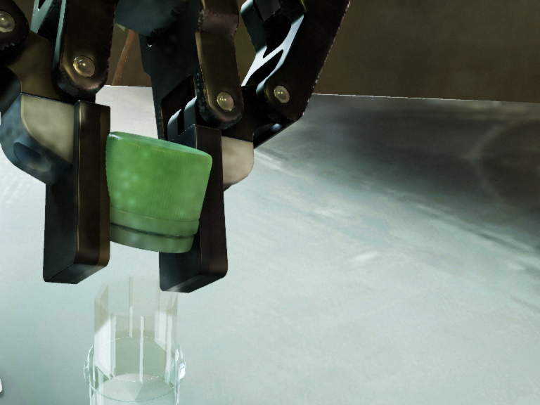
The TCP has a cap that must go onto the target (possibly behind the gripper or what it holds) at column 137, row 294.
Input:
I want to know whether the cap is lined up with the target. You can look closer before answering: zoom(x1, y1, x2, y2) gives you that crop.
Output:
zoom(0, 95, 310, 405)
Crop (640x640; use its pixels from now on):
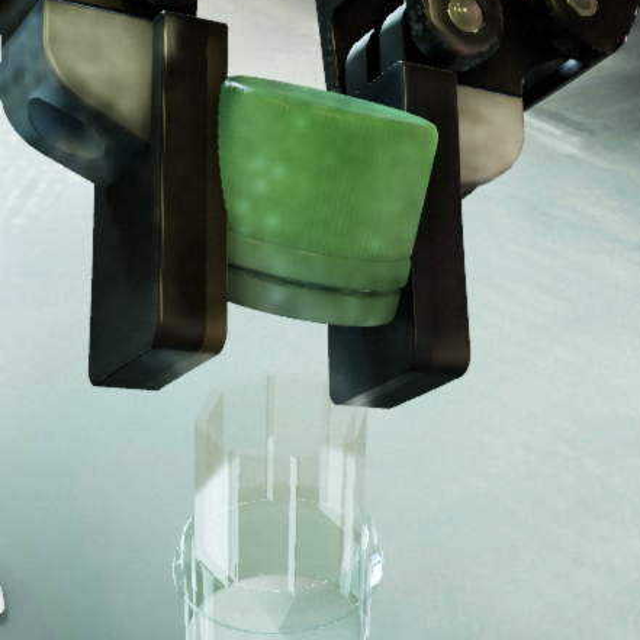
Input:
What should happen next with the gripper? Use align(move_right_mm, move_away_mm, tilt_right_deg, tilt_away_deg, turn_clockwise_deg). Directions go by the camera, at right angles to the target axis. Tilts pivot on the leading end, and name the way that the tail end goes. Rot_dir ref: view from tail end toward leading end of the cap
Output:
align(-0.2, 3.1, -12, -16, 0)
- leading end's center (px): (286, 294)
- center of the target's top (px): (282, 412)
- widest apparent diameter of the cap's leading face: 222 px
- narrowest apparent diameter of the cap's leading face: 43 px
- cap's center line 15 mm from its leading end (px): (316, 167)
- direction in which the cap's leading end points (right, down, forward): [-0.24, 0.96, 0.11]
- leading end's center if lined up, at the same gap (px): (284, 282)
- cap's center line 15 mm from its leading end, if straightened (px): (288, 173)
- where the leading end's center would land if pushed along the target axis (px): (284, 426)
